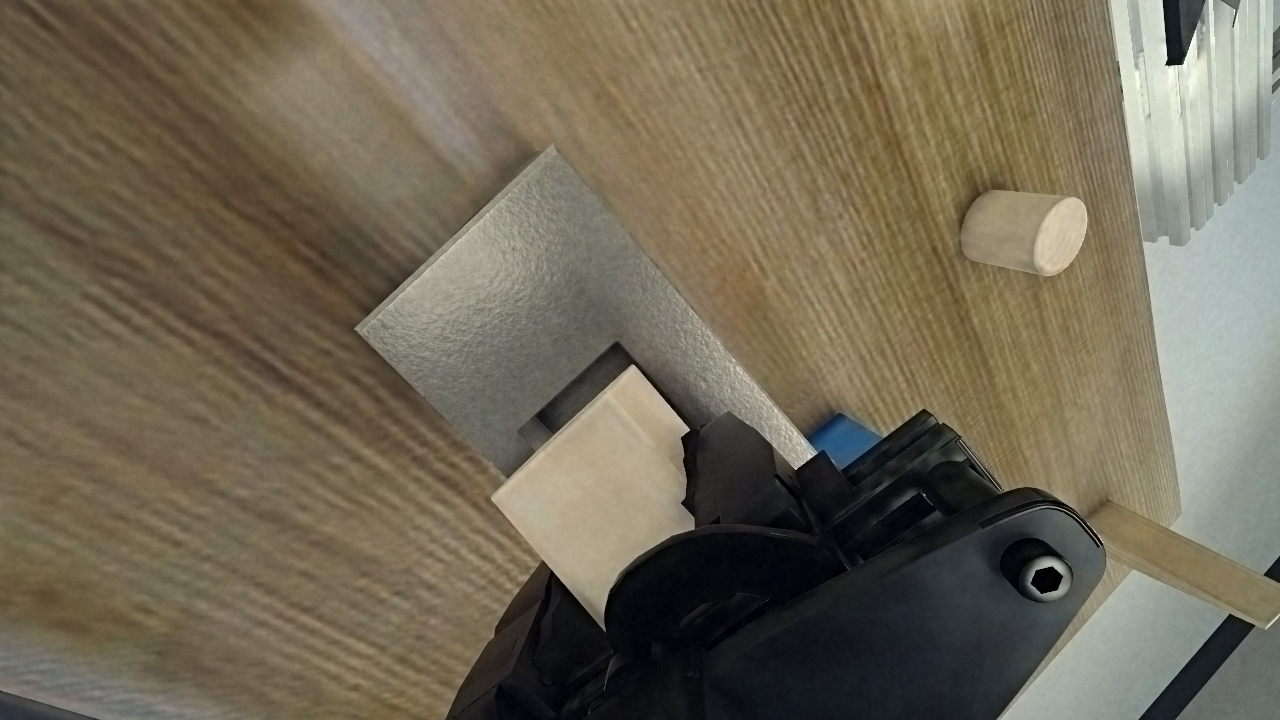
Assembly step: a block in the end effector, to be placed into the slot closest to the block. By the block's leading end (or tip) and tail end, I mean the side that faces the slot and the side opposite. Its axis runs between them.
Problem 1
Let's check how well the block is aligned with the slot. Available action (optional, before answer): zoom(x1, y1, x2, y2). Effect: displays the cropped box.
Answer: zoom(380, 150, 940, 710)
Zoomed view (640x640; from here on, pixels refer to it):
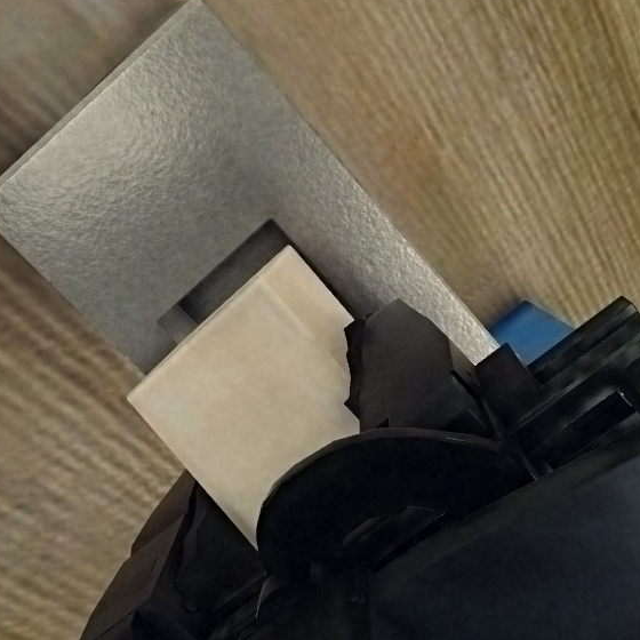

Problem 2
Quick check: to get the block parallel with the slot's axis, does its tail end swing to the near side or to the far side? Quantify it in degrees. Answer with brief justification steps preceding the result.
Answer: Leading end at (336,413)
10 mm back along its center line: (331,435)
If it were straight, that would be at (342,440)
The difference has a component of 6.4 px to the near side
At about 5.04 px/mm, that's 6.4 / 5.04 = 1.3 mm
Its tail end leans asin(1.3 / 10) = 7° that way, so its leading end points to the far side
Final answer: Far side, 7°

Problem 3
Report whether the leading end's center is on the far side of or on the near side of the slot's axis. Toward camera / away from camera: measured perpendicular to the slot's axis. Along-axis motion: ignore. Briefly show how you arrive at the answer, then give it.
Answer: Leading end at (336,413), slot at (317,380)
Gap along the axis ≈ 7.2 mm
Pushed straight in, it lands at (333,396)
Its miss has a component of 18.4 px to the far side
Scale that way ≈ 4.53 px/mm
Offset = 18.4 / 4.53 = 4.1 mm
Final answer: Far side

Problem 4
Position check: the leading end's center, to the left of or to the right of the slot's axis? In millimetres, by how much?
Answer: Right, 2.6 mm

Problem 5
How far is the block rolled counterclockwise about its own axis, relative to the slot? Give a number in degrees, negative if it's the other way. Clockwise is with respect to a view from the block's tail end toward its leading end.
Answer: 1

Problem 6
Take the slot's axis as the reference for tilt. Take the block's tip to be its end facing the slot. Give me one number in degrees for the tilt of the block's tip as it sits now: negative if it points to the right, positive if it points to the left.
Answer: -10°

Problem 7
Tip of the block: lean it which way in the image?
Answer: Left

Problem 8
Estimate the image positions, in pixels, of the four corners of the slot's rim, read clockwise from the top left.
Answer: (152,318), (270,216), (470,438), (358,526)

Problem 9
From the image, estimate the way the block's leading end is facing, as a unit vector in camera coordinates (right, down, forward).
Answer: [0.15, -0.13, 0.98]

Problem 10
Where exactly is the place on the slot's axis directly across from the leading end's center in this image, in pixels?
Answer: (319,397)

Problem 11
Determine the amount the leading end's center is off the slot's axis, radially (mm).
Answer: 4.8 mm
